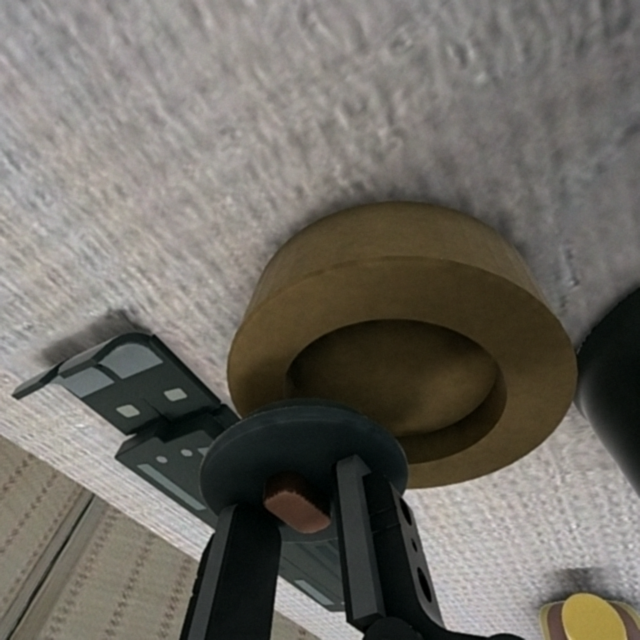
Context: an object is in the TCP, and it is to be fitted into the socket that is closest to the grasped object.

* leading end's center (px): [304, 453]
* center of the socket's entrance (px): [390, 404]
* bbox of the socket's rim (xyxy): [283, 318, 507, 464]
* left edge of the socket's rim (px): [283, 394]
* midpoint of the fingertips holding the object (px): [303, 516]
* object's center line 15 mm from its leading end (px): [305, 496]
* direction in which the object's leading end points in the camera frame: [-0.05, -0.55, 0.83]
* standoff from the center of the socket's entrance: 8.9 mm
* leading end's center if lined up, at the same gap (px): [391, 428]
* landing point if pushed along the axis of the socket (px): [308, 429]

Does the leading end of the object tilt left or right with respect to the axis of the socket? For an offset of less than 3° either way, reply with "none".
left

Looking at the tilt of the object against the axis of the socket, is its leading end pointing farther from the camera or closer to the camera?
farther

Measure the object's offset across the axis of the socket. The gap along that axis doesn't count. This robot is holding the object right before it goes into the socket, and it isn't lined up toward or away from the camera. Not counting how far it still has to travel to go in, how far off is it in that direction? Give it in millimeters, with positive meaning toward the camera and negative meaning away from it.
-16.5 mm

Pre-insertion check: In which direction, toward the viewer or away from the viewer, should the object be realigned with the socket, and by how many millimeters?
Toward the viewer, 16.5 mm
